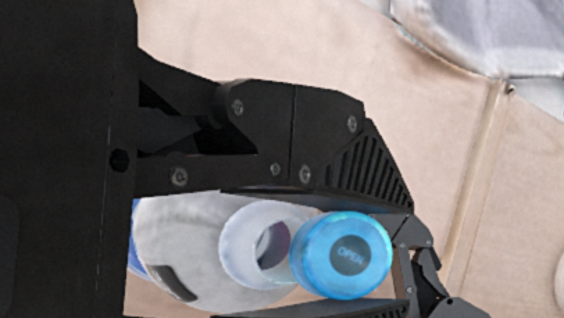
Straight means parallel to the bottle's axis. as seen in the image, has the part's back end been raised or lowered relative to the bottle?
it's been raised.
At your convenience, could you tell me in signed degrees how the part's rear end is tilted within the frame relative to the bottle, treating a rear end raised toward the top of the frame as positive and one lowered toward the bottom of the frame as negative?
+4°
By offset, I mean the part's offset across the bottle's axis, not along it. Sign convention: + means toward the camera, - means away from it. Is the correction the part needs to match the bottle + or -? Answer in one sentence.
The correction is +.
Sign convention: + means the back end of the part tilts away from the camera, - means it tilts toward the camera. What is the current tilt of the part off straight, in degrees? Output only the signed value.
-11
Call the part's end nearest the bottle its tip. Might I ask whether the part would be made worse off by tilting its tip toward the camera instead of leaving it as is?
No
